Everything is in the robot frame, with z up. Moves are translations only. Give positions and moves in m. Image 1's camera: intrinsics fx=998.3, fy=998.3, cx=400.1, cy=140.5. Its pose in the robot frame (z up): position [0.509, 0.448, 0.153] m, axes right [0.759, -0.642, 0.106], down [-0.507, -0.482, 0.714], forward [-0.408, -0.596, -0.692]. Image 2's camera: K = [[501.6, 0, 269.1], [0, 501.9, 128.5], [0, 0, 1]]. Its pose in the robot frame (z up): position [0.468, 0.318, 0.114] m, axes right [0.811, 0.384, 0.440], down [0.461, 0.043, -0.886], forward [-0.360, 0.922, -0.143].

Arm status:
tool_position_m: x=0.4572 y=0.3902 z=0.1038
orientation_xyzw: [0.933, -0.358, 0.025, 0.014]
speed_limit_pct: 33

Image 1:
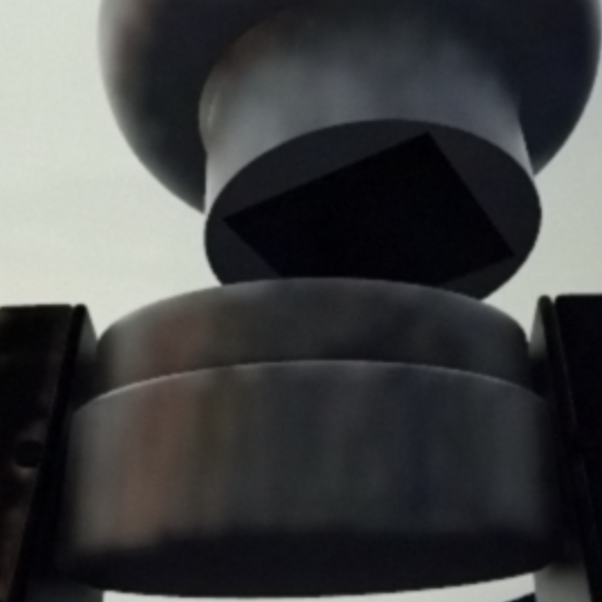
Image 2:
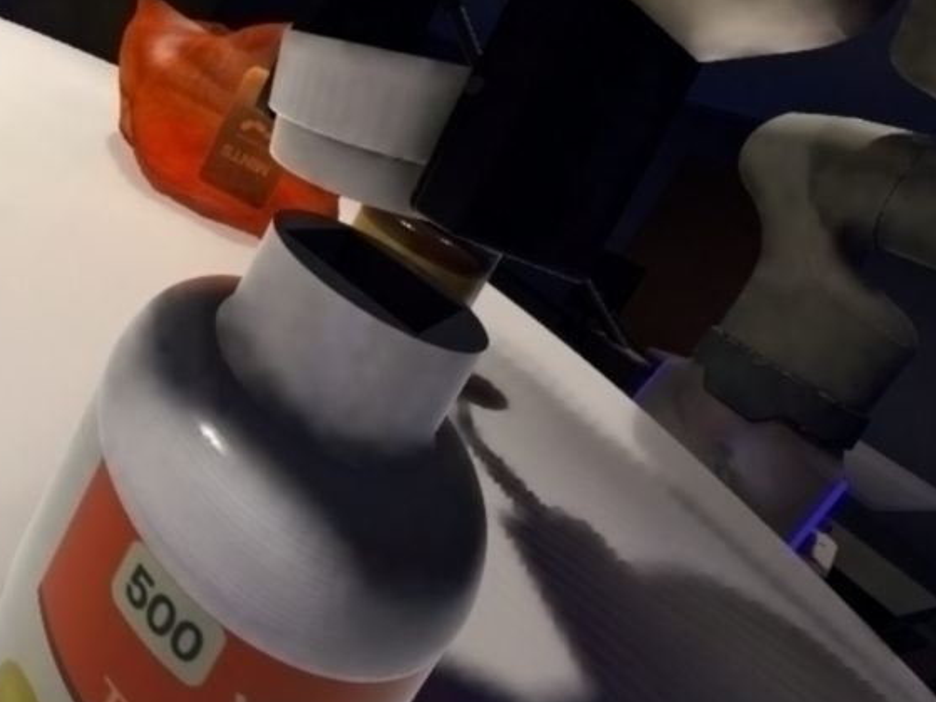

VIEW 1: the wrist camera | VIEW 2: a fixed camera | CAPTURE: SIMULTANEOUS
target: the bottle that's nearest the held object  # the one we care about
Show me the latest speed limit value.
33%

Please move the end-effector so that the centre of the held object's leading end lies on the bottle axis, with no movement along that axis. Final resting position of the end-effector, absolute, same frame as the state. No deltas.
x=0.4620 y=0.3863 z=0.1038

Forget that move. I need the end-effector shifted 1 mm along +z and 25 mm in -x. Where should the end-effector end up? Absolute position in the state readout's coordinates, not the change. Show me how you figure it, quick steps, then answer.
Now at x=0.4572 y=0.3902 z=0.1038
Move by x=-0.0250 y=0.0000 z=0.0010
x: 0.4572 - 0.0250 = 0.4322
y: 0.3902 + 0.0000 = 0.3902
z: 0.1038 + 0.0010 = 0.1048
So: x=0.4322 y=0.3902 z=0.1048
